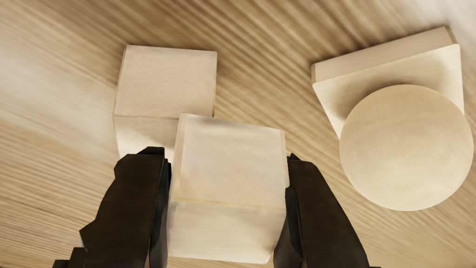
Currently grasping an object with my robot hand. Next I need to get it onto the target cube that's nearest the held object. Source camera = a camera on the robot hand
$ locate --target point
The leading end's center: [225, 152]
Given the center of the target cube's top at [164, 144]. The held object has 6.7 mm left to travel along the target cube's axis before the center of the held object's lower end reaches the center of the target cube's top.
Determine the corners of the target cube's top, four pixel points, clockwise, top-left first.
[110, 115], [214, 120], [208, 169], [120, 164]
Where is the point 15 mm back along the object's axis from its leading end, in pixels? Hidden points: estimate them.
[224, 193]
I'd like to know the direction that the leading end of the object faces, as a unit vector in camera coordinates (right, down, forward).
[-0.01, -0.75, 0.66]
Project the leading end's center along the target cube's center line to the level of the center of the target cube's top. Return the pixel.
[225, 134]
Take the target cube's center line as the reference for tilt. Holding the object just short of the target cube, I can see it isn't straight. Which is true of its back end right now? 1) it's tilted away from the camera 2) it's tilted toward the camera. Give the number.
2
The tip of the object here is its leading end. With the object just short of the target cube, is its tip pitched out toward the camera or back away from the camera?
Back away from the camera
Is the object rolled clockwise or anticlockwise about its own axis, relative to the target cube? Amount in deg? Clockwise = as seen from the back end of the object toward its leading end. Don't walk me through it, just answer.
6.7 degrees clockwise
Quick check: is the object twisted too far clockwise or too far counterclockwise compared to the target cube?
clockwise
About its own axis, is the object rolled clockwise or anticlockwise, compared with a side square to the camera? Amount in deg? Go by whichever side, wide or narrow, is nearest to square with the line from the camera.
11.3 degrees clockwise
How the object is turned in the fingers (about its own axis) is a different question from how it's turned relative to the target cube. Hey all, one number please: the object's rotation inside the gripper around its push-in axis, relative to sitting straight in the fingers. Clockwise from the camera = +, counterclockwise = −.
8.6°
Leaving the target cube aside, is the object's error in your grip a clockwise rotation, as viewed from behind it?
Yes
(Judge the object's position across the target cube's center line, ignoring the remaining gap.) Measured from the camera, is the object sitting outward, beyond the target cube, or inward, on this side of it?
Inward
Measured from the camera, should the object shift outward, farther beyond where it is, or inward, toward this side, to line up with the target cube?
Outward
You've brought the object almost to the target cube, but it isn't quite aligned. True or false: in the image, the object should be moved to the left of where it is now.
True
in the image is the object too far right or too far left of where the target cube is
too far right
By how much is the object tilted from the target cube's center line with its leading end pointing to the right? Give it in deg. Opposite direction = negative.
0.9
